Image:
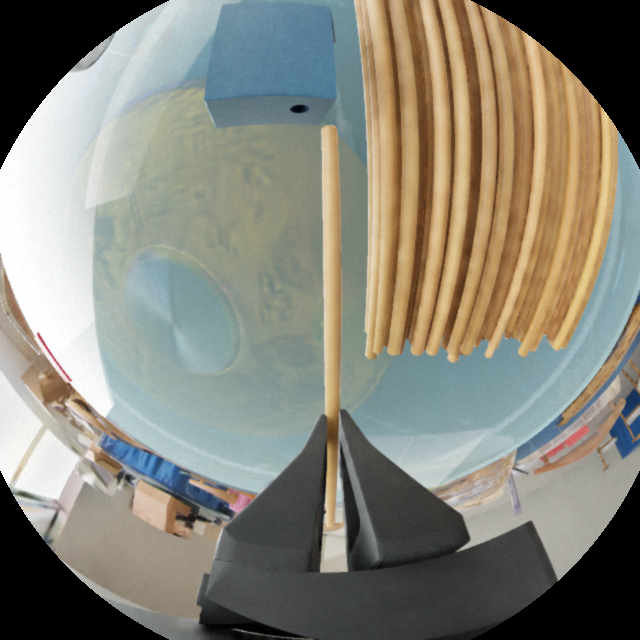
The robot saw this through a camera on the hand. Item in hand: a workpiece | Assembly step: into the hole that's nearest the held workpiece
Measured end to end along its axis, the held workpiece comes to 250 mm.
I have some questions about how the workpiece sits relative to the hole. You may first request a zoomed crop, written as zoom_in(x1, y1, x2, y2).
zoom_in(270, 60, 410, 200)
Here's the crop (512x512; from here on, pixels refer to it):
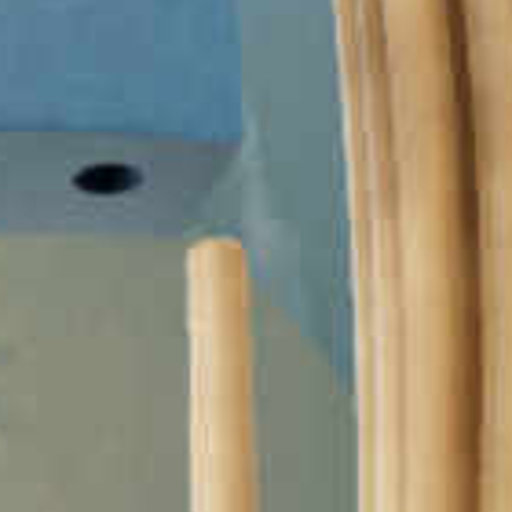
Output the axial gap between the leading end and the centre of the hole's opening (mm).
8.3 mm
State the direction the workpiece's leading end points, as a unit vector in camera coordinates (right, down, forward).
[-0.02, -0.93, -0.36]
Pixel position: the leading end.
(216, 245)
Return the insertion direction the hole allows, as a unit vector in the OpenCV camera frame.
[-0.02, -0.94, -0.35]
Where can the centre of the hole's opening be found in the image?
(108, 179)
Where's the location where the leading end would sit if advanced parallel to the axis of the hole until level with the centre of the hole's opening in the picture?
(214, 173)
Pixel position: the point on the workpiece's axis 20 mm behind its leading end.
(222, 440)
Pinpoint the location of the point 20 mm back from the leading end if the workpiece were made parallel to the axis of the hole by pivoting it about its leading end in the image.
(223, 439)
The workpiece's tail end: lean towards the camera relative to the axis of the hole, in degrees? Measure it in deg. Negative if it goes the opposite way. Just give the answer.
-0.2
